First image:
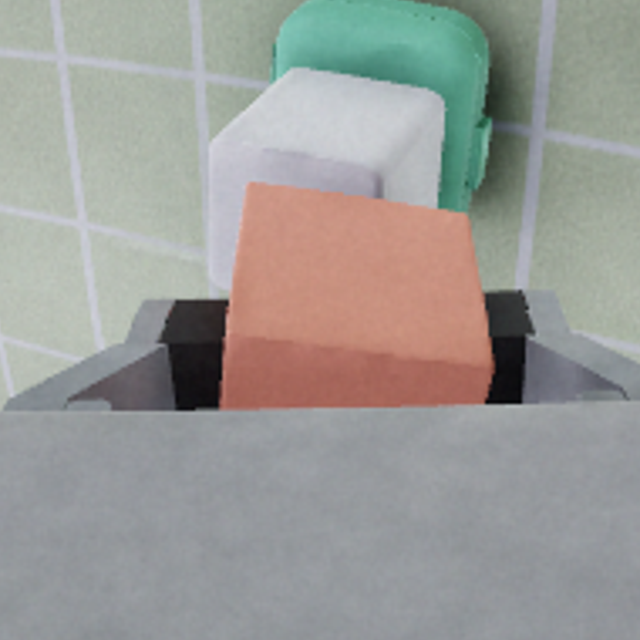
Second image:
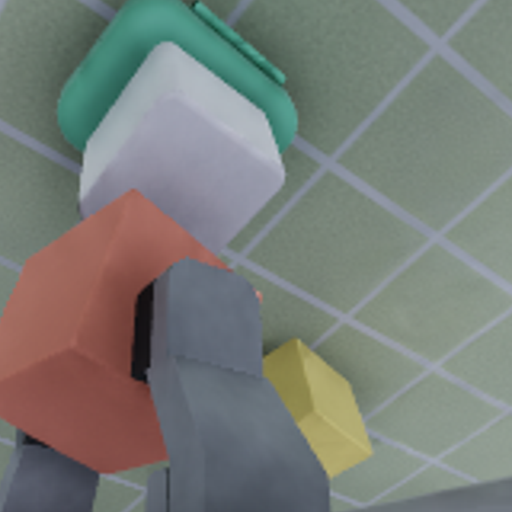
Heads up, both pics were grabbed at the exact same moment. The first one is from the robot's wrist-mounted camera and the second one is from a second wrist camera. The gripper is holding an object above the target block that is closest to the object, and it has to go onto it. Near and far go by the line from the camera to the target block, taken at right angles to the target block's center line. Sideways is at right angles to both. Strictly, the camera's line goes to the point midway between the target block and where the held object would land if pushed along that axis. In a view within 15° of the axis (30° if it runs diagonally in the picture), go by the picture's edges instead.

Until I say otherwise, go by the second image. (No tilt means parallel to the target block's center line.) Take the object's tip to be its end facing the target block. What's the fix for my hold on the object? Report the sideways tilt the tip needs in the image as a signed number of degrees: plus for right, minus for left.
-18°
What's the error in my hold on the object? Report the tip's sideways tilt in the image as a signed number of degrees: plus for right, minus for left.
18°
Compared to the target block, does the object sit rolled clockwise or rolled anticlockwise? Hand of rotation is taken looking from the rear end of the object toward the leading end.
clockwise
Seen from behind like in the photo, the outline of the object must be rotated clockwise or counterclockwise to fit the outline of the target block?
counterclockwise
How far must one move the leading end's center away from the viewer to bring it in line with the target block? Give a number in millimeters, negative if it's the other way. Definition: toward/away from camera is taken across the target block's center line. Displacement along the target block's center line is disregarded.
-10.7
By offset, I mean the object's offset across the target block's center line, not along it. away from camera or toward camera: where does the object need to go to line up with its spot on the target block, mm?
toward camera, 10.7 mm
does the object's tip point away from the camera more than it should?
no
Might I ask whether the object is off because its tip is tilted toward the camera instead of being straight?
Yes
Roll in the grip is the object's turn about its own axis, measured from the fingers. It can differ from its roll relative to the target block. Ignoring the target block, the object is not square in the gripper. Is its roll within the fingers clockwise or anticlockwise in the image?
Clockwise
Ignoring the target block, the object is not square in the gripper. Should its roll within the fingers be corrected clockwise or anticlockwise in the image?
Anticlockwise
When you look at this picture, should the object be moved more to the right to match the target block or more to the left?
right
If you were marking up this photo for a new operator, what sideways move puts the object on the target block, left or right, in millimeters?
Right, 10.0 mm
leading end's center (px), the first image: x=343, y=284
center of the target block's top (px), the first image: x=288, y=233
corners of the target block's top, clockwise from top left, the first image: x=200, y=132, x=383, y=168, x=375, y=332, x=208, y=289
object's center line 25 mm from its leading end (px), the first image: x=339, y=394
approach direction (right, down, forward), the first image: [0.37, -0.53, 0.76]
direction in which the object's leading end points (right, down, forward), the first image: [0.02, -0.66, 0.75]
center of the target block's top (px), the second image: x=183, y=195
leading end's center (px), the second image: x=142, y=275
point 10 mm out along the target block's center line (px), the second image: x=187, y=223
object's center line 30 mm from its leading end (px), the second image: x=103, y=404
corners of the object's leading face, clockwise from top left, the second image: x=26, y=255, x=133, y=186, x=264, y=297, x=149, y=343
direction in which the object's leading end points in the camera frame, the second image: [0.23, -0.83, 0.52]
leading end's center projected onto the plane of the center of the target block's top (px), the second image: x=140, y=244
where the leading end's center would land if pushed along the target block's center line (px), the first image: x=367, y=252
